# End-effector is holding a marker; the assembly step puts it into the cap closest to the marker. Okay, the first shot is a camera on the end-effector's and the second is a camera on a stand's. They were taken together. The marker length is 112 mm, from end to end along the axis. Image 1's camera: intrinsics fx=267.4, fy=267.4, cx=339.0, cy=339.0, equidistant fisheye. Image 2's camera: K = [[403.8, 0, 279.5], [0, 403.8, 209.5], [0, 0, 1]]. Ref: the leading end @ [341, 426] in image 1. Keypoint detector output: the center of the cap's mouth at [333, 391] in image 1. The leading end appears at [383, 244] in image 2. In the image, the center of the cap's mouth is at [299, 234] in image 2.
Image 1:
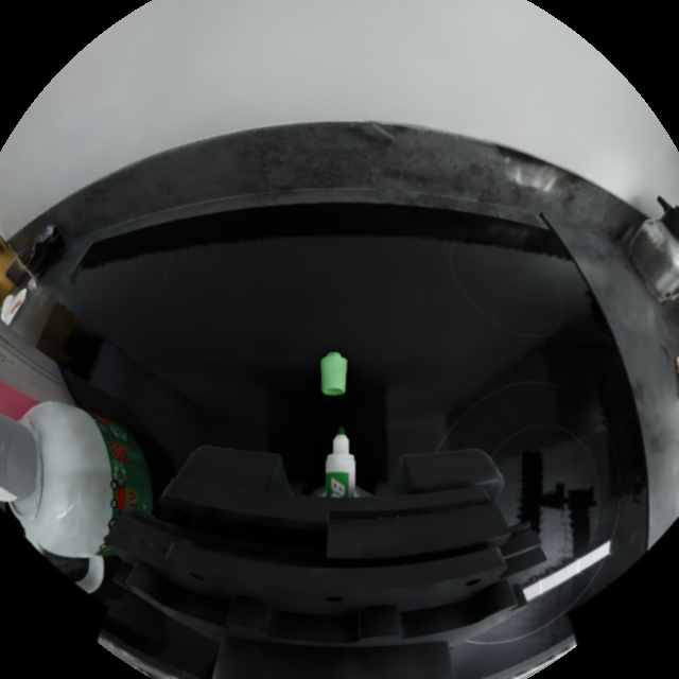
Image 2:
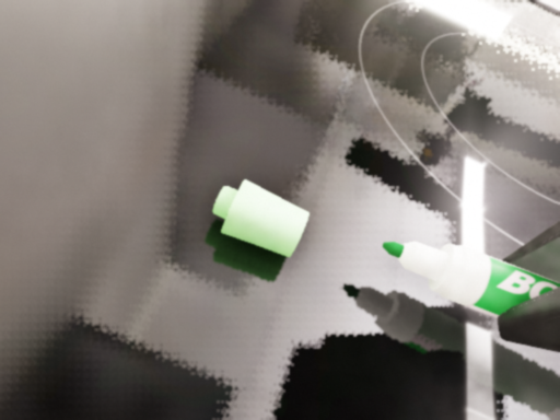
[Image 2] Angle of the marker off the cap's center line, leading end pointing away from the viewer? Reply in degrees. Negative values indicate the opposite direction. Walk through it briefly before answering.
Leading end at [383, 244]
30 mm back along its center line: [473, 279]
If it were straight, that would be at [468, 282]
The difference has a component of 3.9 px toward the viewer
At about 1.68 px/mm, that's 3.9 / 1.68 = 2.3 mm
Its tail end leans asin(2.3 / 30) = 4° that way, so its leading end points away from the viewer
Answer: 4

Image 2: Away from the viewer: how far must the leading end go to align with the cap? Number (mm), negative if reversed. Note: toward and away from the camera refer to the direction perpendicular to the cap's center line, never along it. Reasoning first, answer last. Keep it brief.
Image 2: leading end at [383, 244], cap at [299, 234]
Image 1: leading end at [341, 426], cap at [333, 391]
Let g be the gap along the axis, d the offset away from image 2's camera, and s the offset downward in image 2
s ≈ -8.1 mm
In image 2 it looks 25.5 mm out along the axis: 1.0 g - 0.09 d = 25.5
In image 1 it looks 5.2 mm across the axis (right is positive): 0.65 d - 0.76 s = 5.2
Solving: g = 25.4 mm, d = -1.5 mm
Answer: 1.5

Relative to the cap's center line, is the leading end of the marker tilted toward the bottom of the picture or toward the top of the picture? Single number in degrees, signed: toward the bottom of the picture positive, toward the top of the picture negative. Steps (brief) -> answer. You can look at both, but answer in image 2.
Leading end at [383, 244]
30 mm back along its center line: [473, 279]
If it were straight, that would be at [468, 282]
The difference has a component of 4.9 px toward the top of the picture
At about 3.16 px/mm, that's 4.9 / 3.16 = 1.6 mm
Its tail end leans asin(1.6 / 30) = 3° that way, so its leading end points toward the bottom of the picture
Answer: 3
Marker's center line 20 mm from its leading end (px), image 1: [340, 457]
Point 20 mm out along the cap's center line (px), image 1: [333, 420]
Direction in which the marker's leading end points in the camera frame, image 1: [0.02, -0.82, 0.57]
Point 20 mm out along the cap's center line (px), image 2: [356, 260]
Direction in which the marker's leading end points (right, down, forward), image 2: [-0.93, -0.36, 0.05]
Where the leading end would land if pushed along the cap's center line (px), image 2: [309, 211]
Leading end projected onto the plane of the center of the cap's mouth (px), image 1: [341, 388]
